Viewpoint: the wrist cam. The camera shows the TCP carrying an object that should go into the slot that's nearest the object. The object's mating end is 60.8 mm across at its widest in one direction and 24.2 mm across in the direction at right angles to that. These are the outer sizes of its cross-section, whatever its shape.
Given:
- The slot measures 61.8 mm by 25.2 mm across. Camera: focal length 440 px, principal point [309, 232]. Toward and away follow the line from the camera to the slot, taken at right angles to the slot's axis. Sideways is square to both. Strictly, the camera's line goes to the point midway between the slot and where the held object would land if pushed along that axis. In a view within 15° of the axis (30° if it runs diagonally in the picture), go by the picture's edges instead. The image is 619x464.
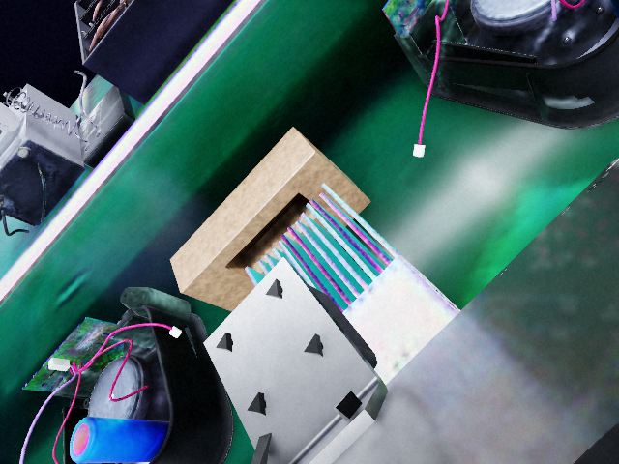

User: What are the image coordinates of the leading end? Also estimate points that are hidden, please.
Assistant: [296, 234]
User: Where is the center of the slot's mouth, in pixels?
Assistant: [274, 238]
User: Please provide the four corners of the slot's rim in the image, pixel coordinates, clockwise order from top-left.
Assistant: [297, 191], [323, 210], [253, 280], [224, 267]
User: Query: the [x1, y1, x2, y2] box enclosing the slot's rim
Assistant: [224, 191, 323, 280]
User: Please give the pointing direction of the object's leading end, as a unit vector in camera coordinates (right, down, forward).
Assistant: [-0.47, -0.56, 0.68]
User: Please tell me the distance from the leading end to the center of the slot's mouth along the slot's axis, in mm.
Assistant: 21.9 mm
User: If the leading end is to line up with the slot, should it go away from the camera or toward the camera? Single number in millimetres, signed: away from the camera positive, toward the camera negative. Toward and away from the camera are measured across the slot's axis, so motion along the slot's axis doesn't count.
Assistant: 15.7
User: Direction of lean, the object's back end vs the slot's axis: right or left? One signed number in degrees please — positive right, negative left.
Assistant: 4
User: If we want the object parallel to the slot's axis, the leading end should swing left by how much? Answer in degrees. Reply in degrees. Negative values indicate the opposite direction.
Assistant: -4
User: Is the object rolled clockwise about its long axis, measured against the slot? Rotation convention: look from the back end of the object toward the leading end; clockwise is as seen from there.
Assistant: Yes
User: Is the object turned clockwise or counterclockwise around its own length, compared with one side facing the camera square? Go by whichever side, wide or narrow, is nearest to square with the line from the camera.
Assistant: Counterclockwise
